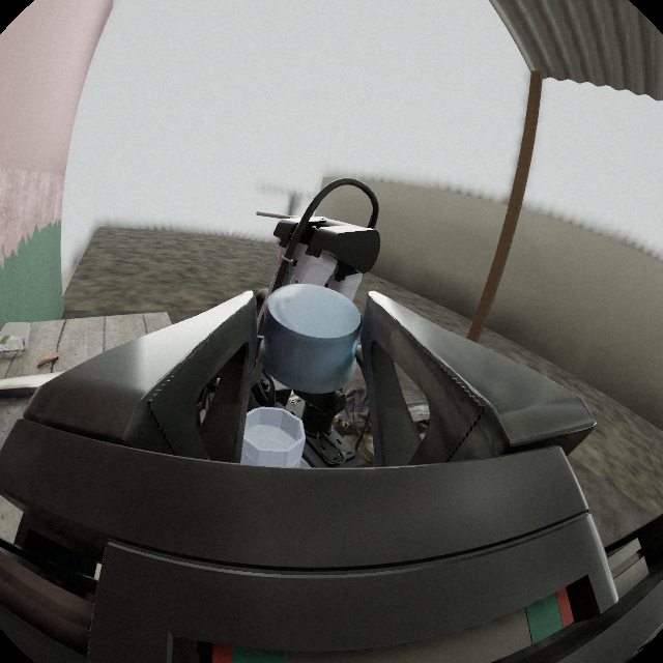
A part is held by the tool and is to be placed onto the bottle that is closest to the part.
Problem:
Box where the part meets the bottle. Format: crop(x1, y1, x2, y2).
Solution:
crop(180, 220, 440, 480)
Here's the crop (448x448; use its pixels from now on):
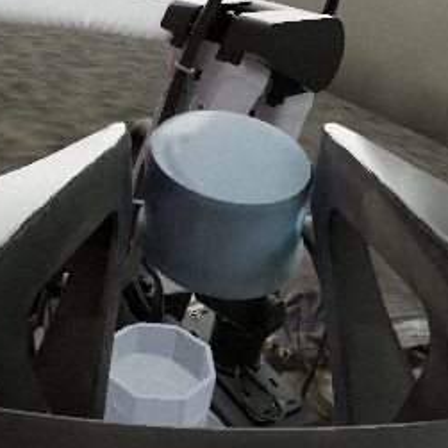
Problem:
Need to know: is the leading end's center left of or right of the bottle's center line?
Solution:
right
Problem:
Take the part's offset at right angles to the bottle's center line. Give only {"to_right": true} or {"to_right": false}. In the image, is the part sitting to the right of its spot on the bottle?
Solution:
{"to_right": true}
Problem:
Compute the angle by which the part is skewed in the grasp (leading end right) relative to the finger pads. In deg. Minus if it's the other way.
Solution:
-7
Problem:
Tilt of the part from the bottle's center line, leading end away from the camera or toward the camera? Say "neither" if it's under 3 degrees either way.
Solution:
away
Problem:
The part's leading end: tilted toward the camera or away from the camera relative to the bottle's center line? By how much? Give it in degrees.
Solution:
away, 15 degrees
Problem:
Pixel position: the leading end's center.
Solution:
(220, 236)
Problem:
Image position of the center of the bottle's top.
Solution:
(159, 358)
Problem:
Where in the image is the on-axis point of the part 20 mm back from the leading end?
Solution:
(237, 155)
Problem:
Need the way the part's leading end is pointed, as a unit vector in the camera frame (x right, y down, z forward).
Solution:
[-0.20, 0.77, 0.60]
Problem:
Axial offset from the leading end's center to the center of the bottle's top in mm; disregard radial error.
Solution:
35 mm
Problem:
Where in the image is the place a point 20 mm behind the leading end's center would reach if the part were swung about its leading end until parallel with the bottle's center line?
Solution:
(240, 143)
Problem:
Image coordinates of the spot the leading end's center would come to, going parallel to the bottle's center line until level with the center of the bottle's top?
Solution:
(193, 365)
